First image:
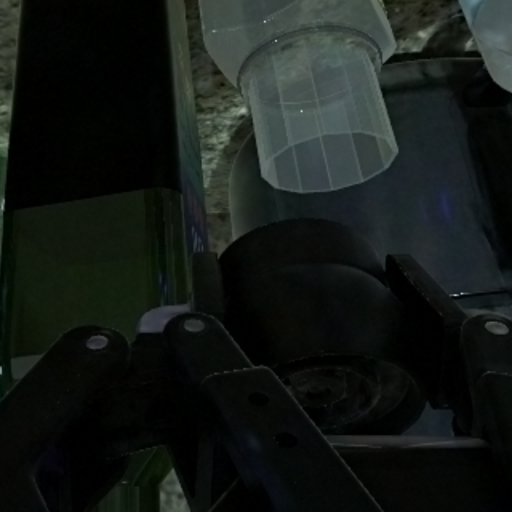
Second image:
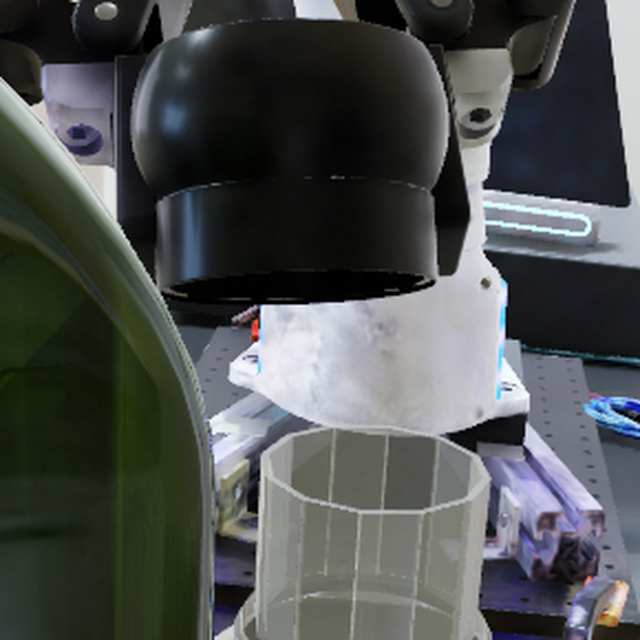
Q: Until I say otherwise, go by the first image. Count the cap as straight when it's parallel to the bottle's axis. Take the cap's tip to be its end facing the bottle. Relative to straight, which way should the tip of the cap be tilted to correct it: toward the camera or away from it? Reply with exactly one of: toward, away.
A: toward

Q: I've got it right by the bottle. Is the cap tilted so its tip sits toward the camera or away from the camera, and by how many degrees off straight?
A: Tip away from the camera, 23.4°

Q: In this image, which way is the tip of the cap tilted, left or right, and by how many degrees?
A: Left, 2.6 degrees

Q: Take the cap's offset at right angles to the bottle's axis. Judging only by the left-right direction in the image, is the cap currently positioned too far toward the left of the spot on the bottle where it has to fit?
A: Yes

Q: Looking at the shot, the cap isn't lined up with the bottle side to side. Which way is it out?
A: Left
